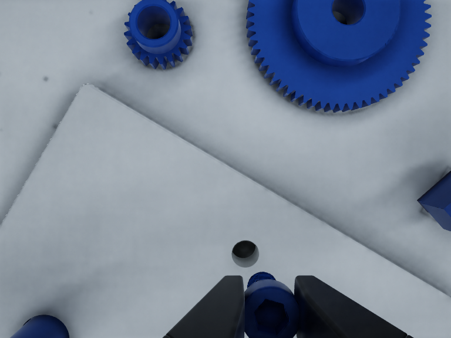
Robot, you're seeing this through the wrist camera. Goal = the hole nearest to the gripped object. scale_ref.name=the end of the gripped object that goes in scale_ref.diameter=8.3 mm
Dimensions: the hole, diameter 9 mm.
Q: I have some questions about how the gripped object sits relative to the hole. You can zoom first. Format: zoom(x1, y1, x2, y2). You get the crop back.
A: zoom(190, 218, 310, 338)
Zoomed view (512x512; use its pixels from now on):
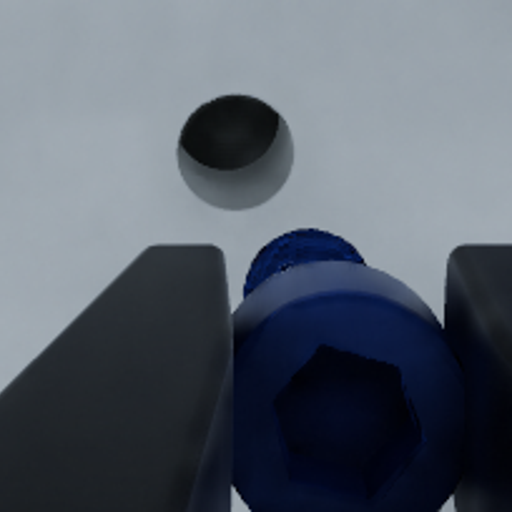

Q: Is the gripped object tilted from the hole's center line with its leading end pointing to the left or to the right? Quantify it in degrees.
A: right, 1.3°

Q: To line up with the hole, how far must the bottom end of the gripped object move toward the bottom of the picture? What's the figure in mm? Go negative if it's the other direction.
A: -2.5

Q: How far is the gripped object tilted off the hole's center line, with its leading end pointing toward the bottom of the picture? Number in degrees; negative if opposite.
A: 3.0

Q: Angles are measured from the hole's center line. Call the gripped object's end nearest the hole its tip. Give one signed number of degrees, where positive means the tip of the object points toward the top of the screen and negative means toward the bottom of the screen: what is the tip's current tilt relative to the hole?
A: -3.0

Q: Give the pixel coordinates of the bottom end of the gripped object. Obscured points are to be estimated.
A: (307, 291)

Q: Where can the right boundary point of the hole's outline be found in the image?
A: (293, 152)

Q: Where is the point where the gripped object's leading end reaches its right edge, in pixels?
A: (373, 291)

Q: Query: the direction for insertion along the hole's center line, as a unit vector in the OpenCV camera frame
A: [-0.01, -0.03, 1.00]

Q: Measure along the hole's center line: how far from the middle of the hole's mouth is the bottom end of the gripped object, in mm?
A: Can't tell exactly from nearly end-on: probably 16 to 34 mm. A look from the side would help.

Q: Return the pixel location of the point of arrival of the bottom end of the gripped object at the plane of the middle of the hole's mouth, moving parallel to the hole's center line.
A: (272, 183)

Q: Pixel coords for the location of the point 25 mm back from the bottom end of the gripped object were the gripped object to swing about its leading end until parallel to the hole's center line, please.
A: (351, 426)

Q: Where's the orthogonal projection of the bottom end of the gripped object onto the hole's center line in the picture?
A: (261, 253)
